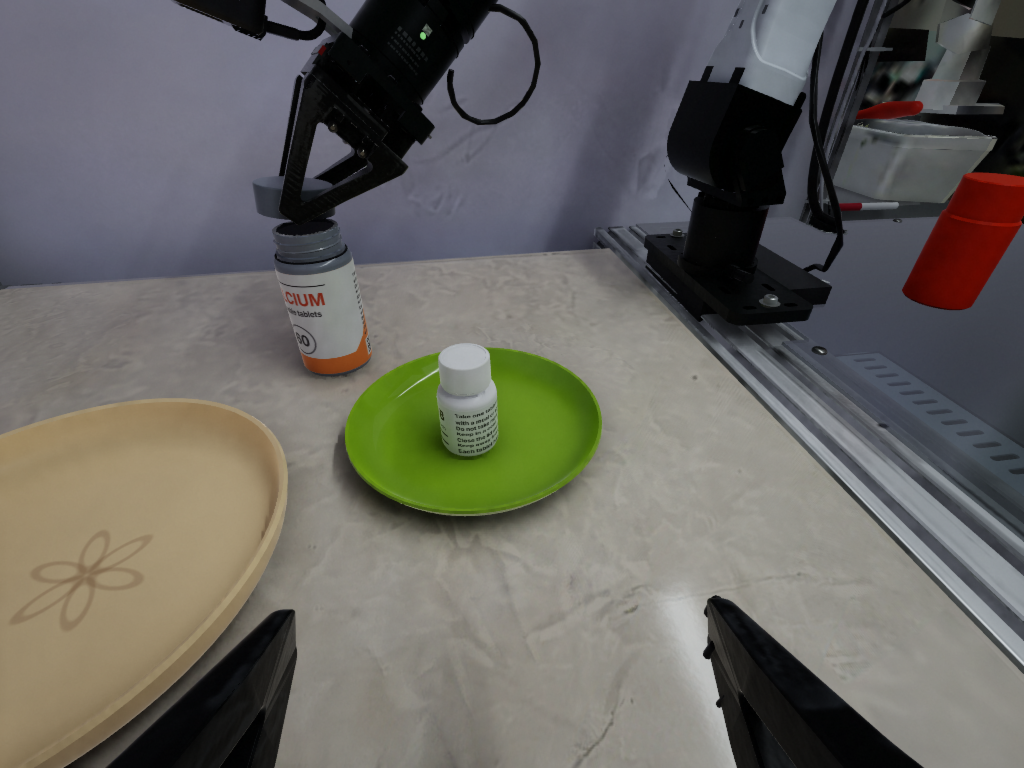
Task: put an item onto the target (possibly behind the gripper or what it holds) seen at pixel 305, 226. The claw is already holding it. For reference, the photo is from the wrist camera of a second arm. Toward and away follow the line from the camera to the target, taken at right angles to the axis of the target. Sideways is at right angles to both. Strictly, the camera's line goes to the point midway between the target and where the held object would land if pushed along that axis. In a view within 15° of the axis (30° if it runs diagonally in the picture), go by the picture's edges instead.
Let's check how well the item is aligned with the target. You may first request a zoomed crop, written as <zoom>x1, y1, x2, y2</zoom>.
<zoom>230, 160, 360, 290</zoom>
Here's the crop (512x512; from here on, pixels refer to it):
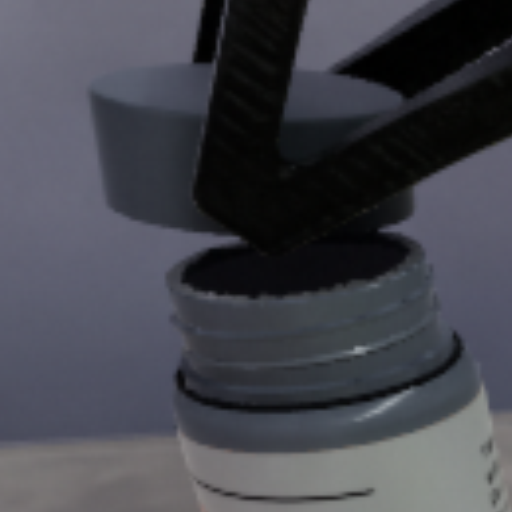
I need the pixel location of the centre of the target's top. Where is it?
[296, 261]
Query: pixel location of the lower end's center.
[264, 201]
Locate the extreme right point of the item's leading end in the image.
[415, 204]
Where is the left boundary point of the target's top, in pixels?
[163, 278]
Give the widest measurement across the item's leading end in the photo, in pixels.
311 px
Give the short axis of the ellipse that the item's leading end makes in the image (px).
67 px
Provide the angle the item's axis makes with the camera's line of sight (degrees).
77.3°
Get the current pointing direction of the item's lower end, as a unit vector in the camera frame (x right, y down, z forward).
[-0.11, 0.85, 0.52]
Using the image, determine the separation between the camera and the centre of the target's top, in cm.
35.4 cm
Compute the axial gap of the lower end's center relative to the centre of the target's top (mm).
5.4 mm
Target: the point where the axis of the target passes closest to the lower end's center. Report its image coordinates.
[288, 228]
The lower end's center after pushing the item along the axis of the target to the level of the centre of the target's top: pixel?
[272, 234]
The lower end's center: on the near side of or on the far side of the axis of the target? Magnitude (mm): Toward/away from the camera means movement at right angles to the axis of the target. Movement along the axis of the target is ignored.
Can't tell exactly from this view: somewhere between 14.0 mm to the far side and 24.0 mm to the far side. I'd look again from closer, or from another side.
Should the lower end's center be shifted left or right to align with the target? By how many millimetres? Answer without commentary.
Right, 2.6 mm
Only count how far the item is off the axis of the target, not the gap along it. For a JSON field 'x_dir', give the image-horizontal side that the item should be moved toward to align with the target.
right
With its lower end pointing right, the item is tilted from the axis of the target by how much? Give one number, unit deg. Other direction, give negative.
-7.8
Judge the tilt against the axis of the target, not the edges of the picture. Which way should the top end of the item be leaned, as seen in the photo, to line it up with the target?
Left
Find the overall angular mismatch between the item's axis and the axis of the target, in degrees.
7.9°
